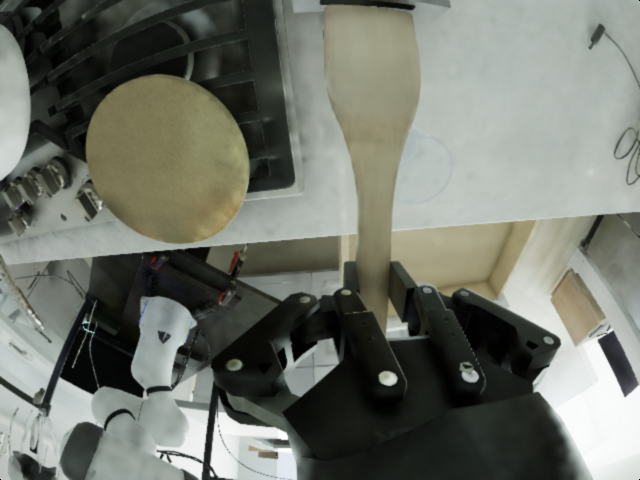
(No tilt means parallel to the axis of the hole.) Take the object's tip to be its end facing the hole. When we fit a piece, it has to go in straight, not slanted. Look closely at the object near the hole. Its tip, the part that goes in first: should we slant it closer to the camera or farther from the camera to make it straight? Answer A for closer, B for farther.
A
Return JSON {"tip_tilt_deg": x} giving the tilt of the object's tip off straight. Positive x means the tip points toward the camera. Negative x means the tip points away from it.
{"tip_tilt_deg": -7}
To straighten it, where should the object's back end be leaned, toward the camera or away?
It should be leaned away from the camera.
